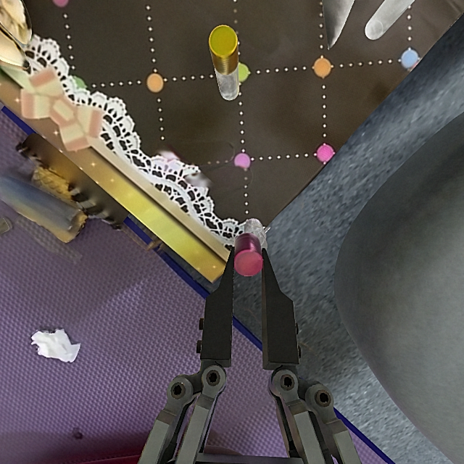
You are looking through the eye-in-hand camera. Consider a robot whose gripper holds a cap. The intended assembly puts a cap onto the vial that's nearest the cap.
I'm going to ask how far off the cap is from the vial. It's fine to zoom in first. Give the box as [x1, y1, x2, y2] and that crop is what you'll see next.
[200, 200, 300, 300]
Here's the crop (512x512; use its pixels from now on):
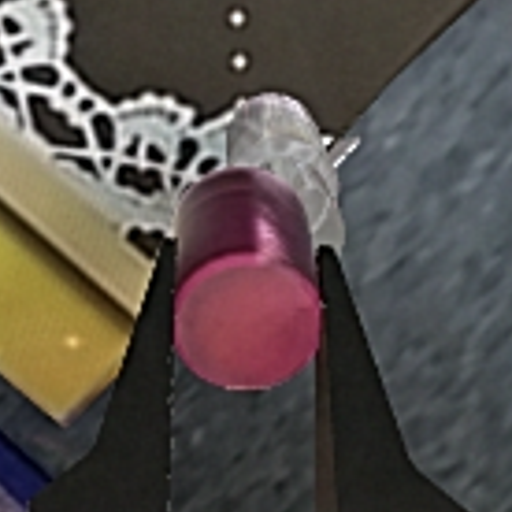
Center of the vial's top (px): [295, 233]
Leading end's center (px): [240, 228]
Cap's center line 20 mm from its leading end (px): [246, 309]
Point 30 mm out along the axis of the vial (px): [314, 297]
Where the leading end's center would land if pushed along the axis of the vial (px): [239, 218]

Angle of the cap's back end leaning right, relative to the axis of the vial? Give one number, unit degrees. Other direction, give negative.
1

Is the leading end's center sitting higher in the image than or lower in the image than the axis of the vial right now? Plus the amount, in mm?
Higher, 2 mm

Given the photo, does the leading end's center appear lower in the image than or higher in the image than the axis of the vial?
Higher

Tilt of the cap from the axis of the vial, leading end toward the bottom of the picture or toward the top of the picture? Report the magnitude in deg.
Up, 13°

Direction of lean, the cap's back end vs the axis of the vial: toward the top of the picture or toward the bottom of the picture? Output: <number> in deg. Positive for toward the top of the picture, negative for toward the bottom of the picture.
-13
